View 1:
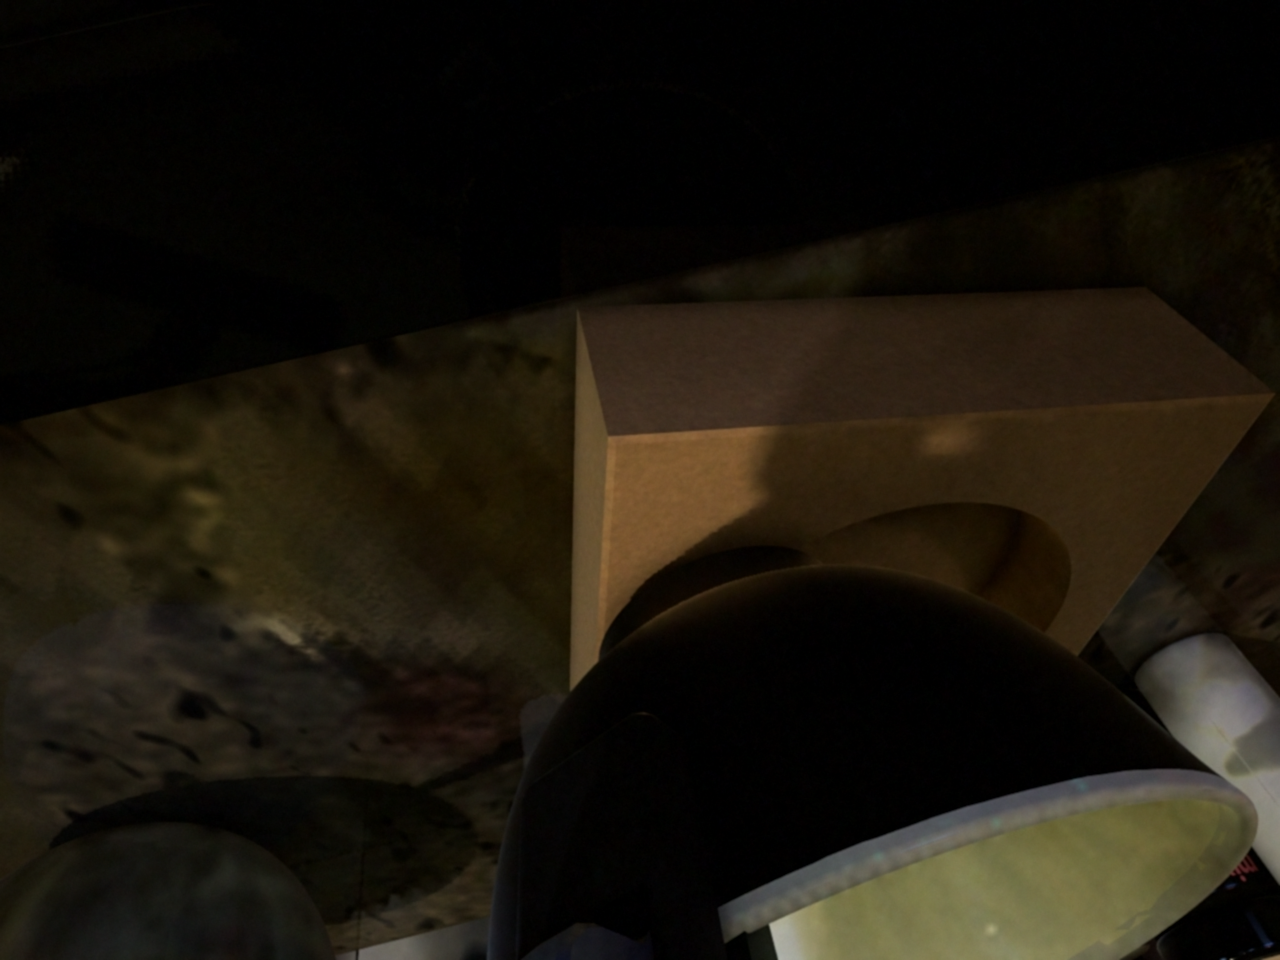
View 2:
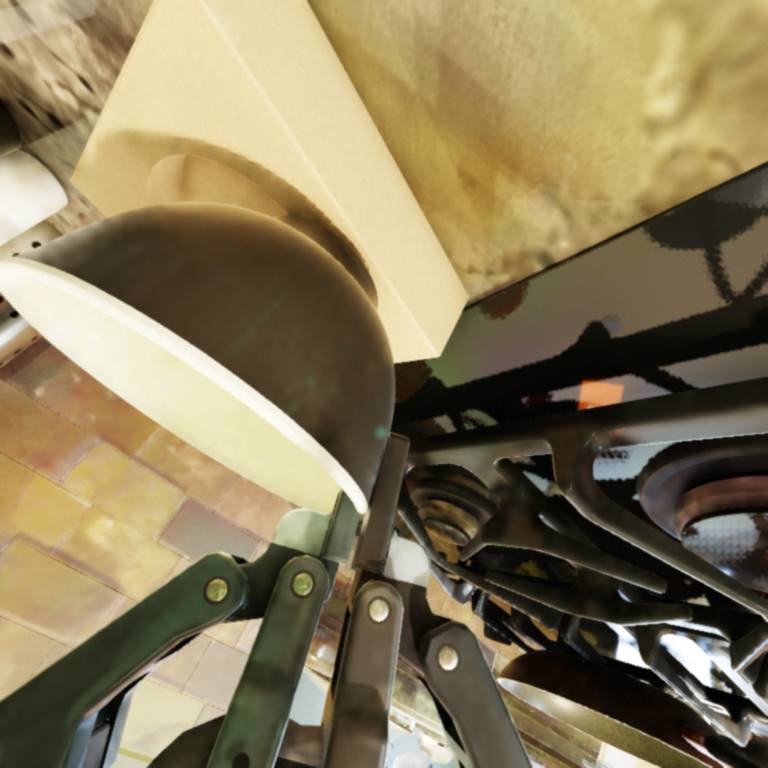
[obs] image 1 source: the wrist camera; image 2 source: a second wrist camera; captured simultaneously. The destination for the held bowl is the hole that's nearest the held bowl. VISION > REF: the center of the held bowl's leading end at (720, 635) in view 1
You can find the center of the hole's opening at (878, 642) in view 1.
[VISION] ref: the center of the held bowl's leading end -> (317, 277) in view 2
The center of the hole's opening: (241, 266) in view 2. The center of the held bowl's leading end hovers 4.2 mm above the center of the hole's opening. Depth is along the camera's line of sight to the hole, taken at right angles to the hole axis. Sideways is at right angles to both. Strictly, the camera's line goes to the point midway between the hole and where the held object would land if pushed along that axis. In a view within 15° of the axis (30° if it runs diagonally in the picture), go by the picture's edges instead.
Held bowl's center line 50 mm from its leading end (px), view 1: (826, 882)
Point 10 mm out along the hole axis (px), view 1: (896, 680)
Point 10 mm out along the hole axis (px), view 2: (226, 280)
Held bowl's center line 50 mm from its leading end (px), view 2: (234, 378)
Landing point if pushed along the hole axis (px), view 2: (323, 271)
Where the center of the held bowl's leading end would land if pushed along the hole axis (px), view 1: (715, 619)
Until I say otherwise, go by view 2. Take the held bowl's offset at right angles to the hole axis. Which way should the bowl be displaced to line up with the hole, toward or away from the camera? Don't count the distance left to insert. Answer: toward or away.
away
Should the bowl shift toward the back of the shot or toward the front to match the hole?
Toward the back
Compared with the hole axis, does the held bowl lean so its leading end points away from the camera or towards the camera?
Towards
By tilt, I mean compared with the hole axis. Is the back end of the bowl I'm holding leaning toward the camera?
No.
